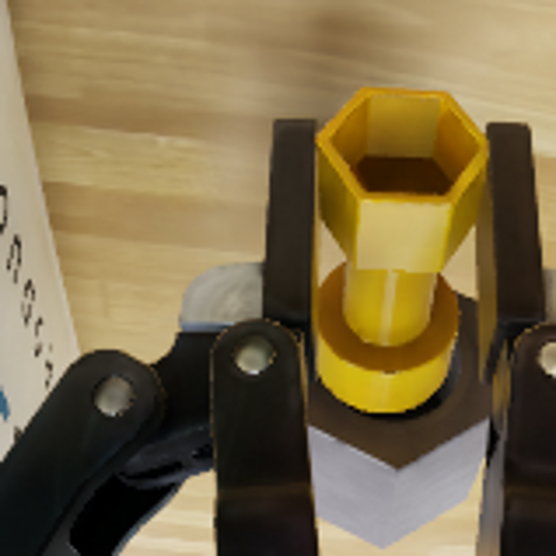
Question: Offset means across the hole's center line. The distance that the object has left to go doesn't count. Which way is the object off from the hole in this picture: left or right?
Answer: left

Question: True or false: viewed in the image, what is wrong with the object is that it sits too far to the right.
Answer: False

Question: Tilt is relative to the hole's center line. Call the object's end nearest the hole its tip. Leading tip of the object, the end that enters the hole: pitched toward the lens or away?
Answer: Toward the lens
